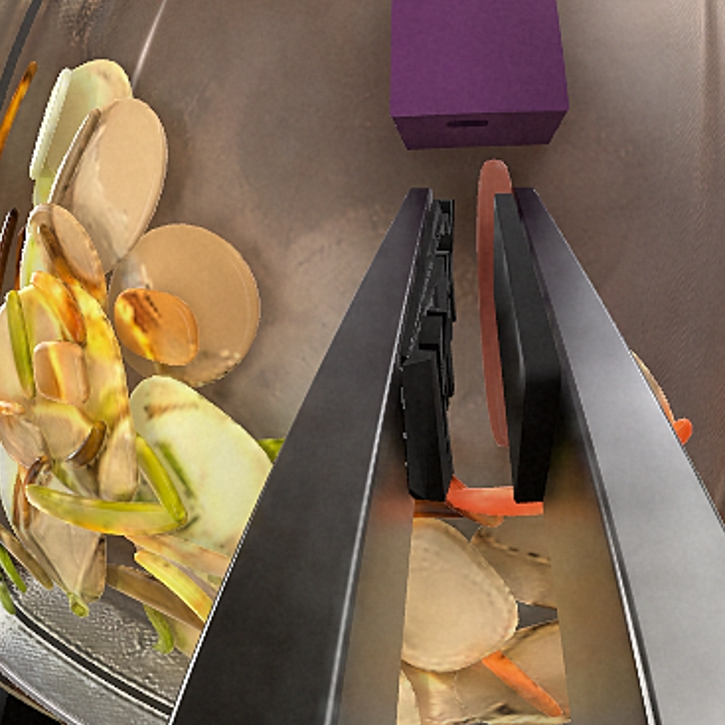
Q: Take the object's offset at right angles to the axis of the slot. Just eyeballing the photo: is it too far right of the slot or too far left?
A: It's too far right.
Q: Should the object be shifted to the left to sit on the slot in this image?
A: Yes
